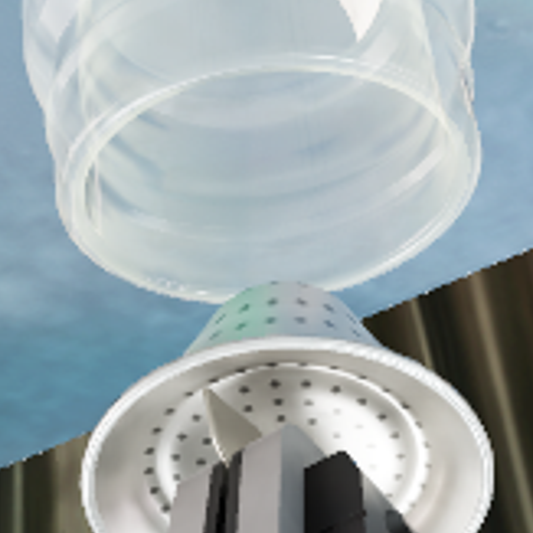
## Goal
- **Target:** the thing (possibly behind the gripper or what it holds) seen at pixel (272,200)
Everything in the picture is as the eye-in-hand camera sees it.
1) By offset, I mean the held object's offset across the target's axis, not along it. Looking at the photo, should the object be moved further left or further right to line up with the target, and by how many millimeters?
Further right, 1 mm
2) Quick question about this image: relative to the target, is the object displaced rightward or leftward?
It's displaced leftward.
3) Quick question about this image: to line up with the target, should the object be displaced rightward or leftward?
It should be displaced rightward.
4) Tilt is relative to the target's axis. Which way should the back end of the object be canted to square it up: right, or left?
It should be canted right.
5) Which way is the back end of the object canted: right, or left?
It's canted left.
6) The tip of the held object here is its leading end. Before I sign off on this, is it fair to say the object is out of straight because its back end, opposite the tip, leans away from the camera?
No
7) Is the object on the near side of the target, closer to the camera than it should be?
No
